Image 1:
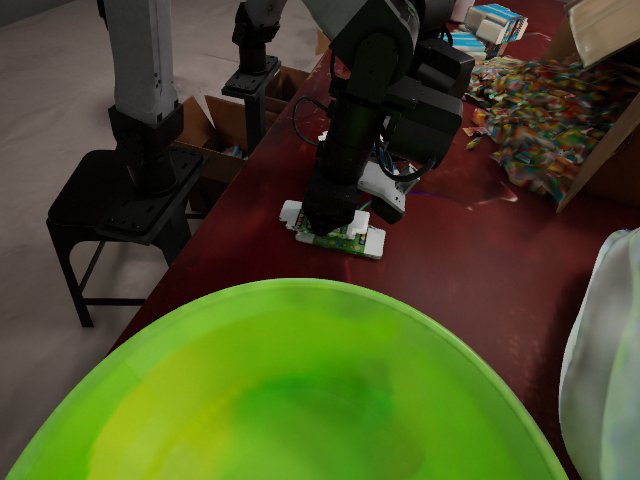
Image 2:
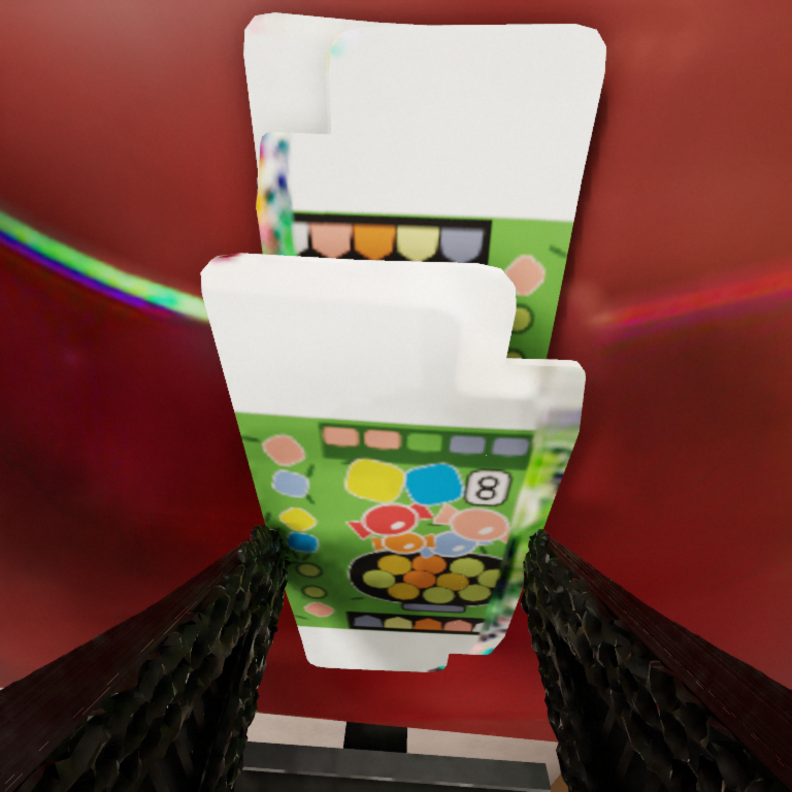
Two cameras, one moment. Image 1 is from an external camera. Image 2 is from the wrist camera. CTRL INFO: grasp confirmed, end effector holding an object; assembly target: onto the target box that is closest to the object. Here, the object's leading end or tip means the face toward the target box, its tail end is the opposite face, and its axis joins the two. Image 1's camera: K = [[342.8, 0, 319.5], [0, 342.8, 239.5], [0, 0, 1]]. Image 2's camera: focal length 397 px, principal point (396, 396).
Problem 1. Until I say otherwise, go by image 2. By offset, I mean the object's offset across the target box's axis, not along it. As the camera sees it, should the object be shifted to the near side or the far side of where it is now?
the near side

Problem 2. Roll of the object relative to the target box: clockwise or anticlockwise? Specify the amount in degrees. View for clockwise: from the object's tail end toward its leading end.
0°

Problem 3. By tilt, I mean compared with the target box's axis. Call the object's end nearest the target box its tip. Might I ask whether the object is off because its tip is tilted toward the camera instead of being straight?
Yes

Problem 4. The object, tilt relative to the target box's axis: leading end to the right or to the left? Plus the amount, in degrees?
1° left

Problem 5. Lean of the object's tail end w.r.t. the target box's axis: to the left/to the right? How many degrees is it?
1° right
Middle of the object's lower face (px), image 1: (323, 220)
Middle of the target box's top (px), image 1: (341, 232)
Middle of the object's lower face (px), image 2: (401, 544)
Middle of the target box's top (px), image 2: (407, 394)
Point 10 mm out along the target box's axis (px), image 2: (406, 417)
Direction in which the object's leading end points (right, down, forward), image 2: [0.04, -0.58, 0.82]
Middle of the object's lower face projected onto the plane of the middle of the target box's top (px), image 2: (404, 487)
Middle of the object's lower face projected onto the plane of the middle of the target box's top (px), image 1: (322, 228)

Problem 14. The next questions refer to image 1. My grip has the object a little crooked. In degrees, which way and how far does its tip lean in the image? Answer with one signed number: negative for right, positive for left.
-5°
